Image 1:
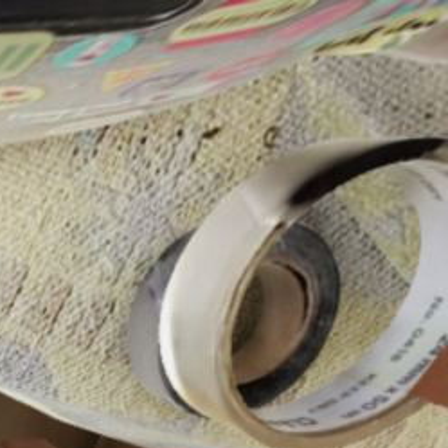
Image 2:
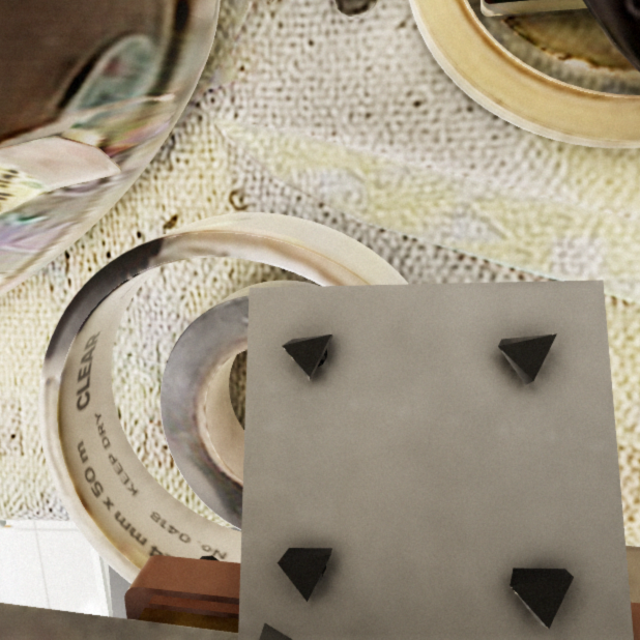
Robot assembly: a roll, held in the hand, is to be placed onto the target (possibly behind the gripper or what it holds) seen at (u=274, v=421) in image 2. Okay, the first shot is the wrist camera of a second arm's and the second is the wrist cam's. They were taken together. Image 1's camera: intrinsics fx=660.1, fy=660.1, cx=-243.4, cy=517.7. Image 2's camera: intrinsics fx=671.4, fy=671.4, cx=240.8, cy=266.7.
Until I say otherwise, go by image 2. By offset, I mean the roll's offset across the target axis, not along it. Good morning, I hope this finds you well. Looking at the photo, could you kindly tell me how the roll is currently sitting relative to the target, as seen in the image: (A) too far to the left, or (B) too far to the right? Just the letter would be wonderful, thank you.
A
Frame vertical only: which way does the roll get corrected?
Toward the bottom
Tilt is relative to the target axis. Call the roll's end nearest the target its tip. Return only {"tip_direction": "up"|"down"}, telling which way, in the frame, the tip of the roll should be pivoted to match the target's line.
{"tip_direction": "down"}
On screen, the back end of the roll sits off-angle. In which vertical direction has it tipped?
Down
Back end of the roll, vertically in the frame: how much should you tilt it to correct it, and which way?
3°, up
